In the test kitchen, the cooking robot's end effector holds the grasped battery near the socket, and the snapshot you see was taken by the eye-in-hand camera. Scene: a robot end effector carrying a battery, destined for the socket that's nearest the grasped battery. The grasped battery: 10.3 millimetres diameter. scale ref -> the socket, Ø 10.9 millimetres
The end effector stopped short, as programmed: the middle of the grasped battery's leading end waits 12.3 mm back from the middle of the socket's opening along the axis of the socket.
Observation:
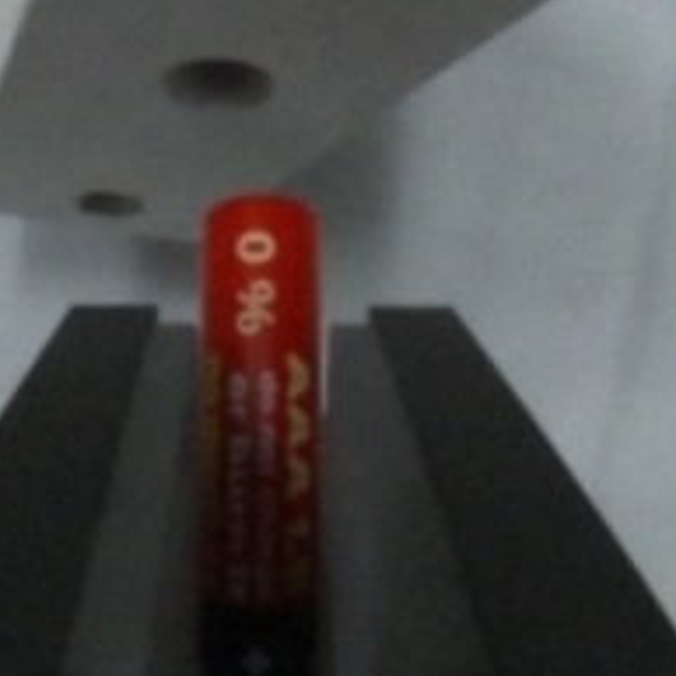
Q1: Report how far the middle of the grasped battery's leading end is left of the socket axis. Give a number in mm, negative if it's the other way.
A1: -4.2
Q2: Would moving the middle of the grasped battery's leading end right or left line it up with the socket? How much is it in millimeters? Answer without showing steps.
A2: 4.2 mm left
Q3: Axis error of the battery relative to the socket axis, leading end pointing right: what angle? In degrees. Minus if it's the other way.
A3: -1
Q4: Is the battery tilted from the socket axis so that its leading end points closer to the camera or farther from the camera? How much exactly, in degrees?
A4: 1° farther
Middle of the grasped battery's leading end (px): (260, 209)
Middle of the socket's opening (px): (218, 86)
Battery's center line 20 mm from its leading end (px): (260, 438)
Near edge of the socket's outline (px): (217, 58)
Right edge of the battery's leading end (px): (319, 210)
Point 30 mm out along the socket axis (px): (206, 410)
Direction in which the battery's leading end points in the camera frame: [0.01, -0.97, 0.23]
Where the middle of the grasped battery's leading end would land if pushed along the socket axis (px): (262, 84)
